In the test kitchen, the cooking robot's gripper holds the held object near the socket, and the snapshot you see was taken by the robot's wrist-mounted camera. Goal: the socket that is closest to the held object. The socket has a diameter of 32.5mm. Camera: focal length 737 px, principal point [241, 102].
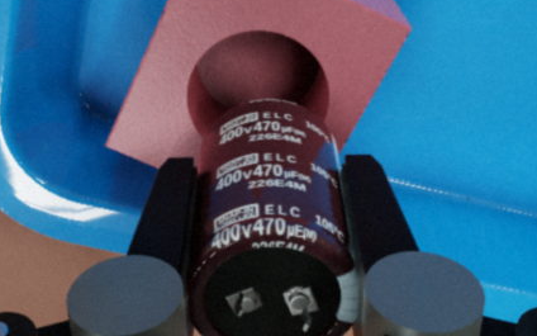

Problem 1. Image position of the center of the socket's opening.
[257, 98]
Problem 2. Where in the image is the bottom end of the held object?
[268, 157]
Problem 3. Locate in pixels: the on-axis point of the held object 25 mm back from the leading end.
[270, 225]
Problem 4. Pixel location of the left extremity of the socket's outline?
[186, 99]
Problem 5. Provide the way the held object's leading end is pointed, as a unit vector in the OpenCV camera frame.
[0.02, -0.48, 0.88]
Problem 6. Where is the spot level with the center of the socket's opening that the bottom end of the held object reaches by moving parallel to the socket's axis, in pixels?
[268, 150]
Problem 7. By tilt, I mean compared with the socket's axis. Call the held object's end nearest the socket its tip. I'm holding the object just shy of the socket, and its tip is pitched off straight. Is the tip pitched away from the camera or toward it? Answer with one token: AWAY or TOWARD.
TOWARD
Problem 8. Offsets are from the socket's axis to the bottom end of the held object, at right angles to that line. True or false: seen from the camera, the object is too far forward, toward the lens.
False
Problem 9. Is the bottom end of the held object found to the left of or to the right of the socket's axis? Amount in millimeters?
2 mm right
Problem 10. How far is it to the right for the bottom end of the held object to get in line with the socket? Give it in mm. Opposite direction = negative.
-2
